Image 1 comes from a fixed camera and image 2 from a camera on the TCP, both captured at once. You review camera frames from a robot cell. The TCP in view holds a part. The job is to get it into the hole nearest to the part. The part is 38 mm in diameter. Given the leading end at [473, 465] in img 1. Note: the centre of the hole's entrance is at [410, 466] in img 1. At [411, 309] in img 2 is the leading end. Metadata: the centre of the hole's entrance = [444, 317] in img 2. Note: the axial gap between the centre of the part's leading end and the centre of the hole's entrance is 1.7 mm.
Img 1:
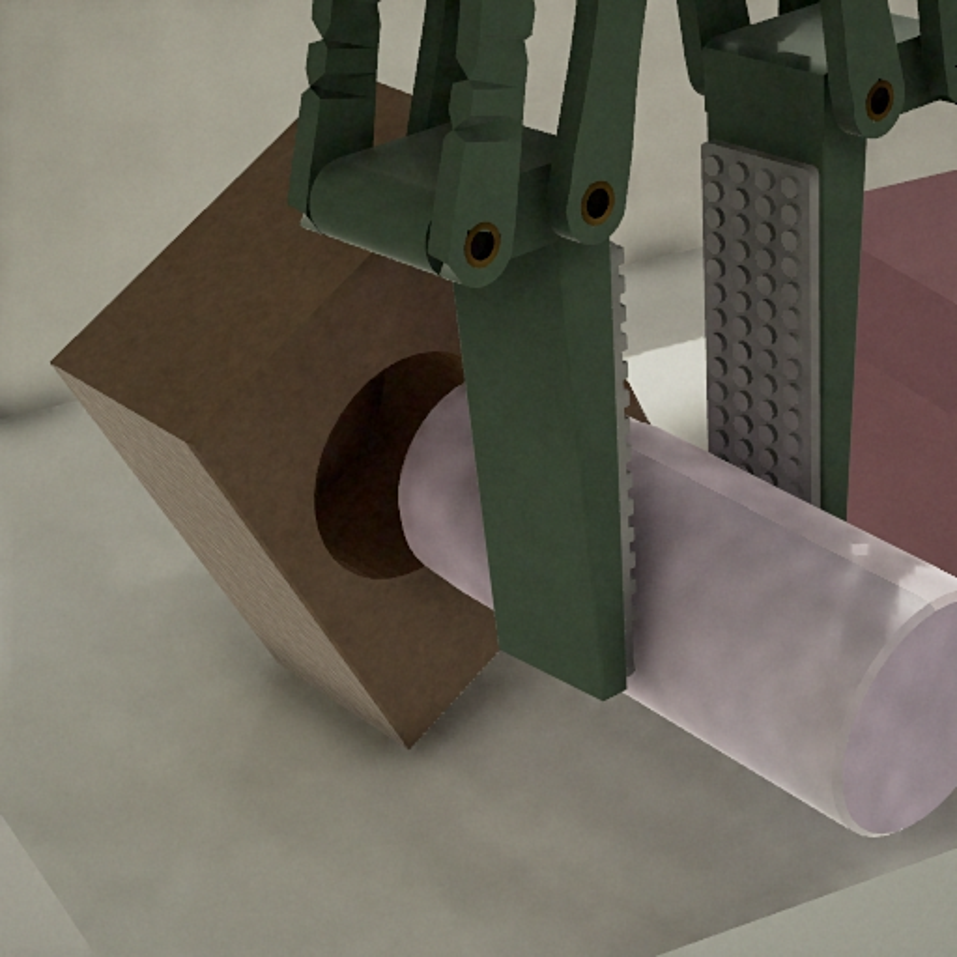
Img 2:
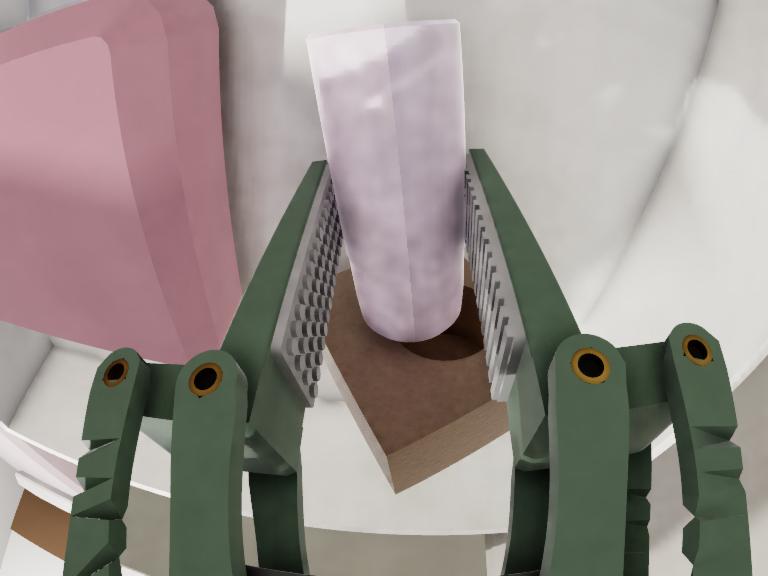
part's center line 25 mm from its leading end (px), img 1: [579, 523]
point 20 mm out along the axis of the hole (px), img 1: [492, 511]
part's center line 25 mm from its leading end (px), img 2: [406, 253]
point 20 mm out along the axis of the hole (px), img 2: [445, 275]
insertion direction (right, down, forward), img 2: [0.10, 0.75, 0.66]
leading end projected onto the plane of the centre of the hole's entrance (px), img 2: [412, 312]
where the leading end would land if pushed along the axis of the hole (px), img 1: [466, 461]
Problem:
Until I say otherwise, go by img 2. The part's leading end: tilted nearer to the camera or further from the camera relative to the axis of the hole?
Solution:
nearer
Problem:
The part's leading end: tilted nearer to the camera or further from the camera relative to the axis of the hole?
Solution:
nearer
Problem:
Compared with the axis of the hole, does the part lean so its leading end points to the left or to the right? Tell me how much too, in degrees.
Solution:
right, 1.1 deg
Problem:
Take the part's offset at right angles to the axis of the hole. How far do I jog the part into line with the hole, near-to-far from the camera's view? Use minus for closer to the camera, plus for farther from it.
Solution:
-3.0 mm
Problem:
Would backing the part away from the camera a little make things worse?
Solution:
Yes
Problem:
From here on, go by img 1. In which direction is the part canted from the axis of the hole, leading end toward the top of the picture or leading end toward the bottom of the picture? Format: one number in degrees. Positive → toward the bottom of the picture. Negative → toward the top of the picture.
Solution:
-0.7
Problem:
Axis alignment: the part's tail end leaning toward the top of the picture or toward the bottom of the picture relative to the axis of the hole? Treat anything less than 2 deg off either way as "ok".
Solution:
ok
